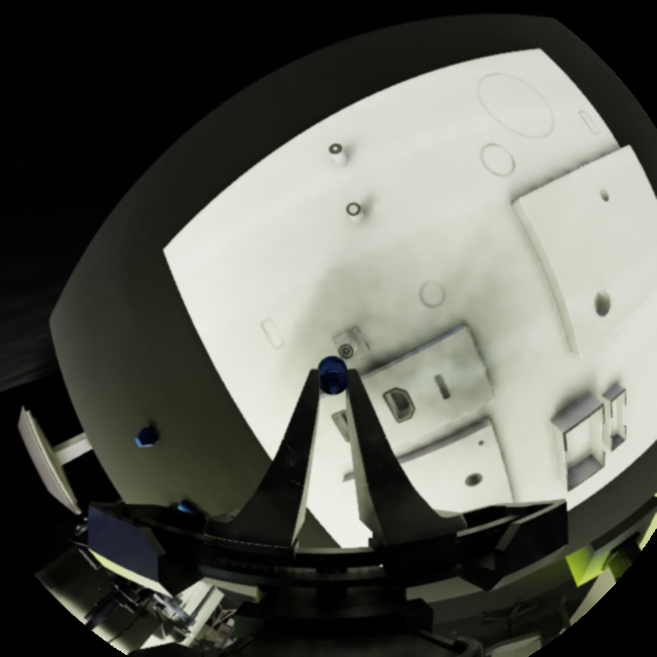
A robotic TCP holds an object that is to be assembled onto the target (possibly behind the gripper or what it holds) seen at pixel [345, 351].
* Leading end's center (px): (332, 368)
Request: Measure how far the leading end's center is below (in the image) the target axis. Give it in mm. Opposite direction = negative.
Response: 5.2
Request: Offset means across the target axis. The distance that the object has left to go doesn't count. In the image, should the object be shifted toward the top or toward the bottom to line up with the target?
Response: Toward the top
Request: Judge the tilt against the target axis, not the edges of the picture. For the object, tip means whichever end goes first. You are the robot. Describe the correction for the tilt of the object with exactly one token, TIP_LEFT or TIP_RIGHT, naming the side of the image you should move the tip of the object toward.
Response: TIP_RIGHT
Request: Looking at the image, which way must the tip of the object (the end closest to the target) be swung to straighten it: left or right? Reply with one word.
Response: right
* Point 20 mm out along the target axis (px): (338, 361)
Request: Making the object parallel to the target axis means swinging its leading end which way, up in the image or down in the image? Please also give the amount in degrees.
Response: Down, 7°
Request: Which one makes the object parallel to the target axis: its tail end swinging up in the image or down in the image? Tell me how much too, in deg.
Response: Up, 7°
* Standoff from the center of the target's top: 15.1 mm
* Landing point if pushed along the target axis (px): (338, 360)
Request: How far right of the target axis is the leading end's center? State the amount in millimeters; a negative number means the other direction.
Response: -3.9
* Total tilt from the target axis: 17°
